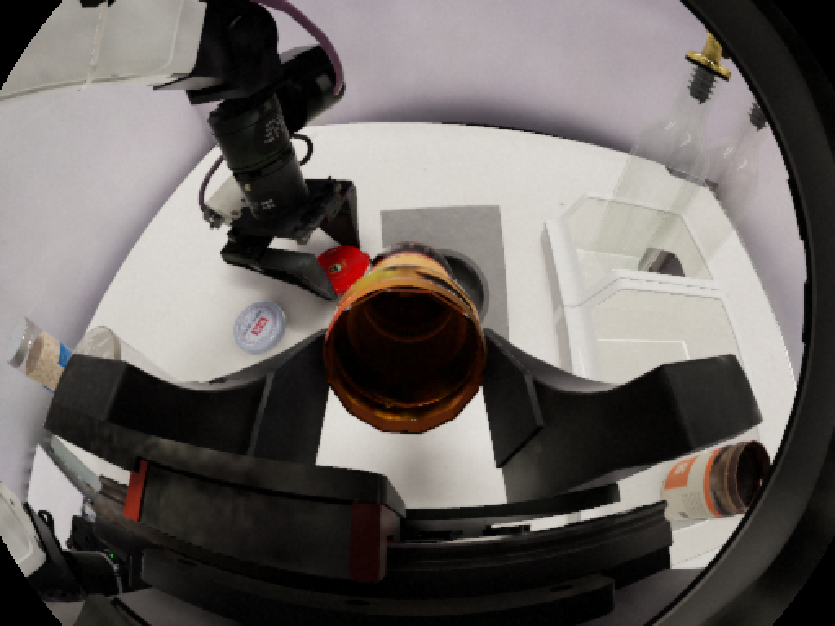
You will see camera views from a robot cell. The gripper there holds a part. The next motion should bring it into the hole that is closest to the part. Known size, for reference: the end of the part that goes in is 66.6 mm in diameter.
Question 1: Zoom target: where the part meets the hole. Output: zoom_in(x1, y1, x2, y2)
zoom_in(300, 130, 590, 420)
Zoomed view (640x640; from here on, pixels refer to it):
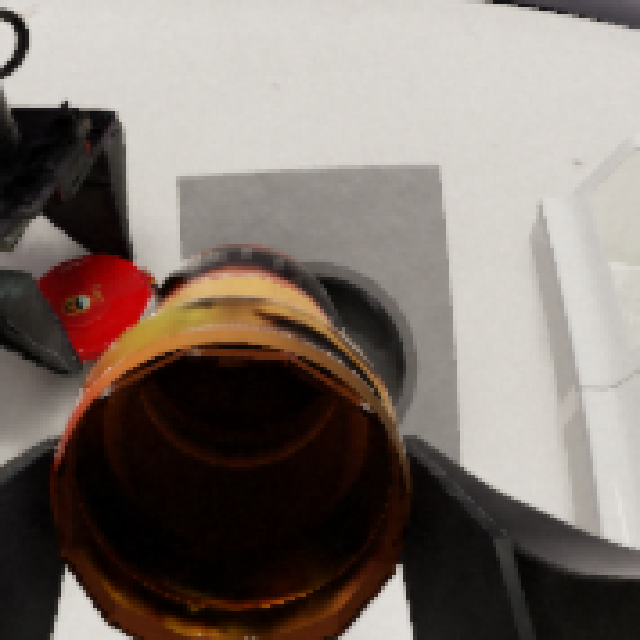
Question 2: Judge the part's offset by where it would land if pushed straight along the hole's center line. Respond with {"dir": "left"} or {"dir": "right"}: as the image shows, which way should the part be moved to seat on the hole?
{"dir": "right"}
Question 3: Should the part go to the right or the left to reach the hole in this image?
The right
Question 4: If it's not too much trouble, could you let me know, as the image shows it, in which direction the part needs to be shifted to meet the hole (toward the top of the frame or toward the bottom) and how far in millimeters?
Toward the bottom of the frame, 10.0 mm
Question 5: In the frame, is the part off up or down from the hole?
up
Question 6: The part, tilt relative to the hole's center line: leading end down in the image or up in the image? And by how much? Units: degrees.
15° up
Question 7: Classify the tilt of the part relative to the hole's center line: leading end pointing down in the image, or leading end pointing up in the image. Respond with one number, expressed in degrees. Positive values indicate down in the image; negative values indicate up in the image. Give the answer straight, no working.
-15
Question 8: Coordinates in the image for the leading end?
(241, 337)
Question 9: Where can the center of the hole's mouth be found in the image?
(314, 366)
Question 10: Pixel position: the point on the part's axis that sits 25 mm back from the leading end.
(240, 355)
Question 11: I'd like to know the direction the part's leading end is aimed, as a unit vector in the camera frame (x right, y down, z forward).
[-0.01, -0.31, 0.95]
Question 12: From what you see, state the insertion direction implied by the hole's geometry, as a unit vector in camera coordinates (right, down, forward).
[0.00, -0.05, 1.00]
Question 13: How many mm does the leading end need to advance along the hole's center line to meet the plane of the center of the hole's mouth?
Hard to tell when looking along the axis: about 7 to 35 mm. A side view would settle it.
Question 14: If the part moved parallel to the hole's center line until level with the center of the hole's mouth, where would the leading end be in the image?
(242, 339)
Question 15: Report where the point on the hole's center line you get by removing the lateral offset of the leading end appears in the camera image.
(319, 366)
